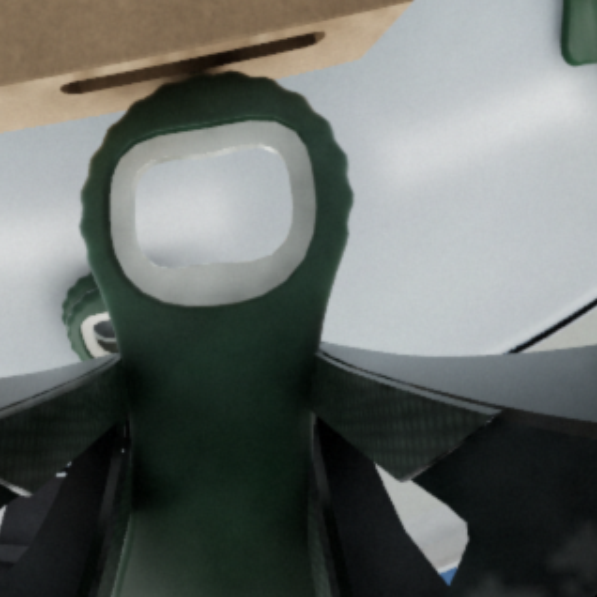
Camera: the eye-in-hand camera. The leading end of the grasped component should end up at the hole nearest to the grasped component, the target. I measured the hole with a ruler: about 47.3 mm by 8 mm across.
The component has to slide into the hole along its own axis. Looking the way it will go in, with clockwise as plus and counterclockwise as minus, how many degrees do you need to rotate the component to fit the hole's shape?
+14.5°
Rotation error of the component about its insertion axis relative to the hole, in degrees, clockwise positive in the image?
-14.5
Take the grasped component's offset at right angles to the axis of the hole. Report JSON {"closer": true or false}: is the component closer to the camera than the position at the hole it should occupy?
{"closer": false}
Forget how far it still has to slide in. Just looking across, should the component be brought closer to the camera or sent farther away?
closer
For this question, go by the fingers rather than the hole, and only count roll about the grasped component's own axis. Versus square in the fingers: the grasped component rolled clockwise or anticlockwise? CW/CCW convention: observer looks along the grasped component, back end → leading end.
Anticlockwise
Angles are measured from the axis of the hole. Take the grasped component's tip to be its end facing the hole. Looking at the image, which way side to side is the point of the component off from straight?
Right
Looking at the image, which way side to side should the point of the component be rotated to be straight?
Left
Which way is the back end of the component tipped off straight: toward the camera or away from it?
The back end is tipped toward the camera.
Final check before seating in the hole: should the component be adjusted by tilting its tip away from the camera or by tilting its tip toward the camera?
It should be adjusted by tilting its tip 12.1° toward the camera.
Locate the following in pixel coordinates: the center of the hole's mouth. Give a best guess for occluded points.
(195, 64)
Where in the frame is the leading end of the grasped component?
(197, 75)
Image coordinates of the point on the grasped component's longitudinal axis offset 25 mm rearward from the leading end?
(212, 212)
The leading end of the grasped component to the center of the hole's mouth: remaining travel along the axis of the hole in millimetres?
1 mm
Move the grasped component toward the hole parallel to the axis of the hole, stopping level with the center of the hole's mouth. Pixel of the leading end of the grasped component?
(197, 71)
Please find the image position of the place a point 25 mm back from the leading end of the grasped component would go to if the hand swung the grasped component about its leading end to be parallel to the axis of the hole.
(226, 213)
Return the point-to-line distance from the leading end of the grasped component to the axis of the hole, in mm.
5
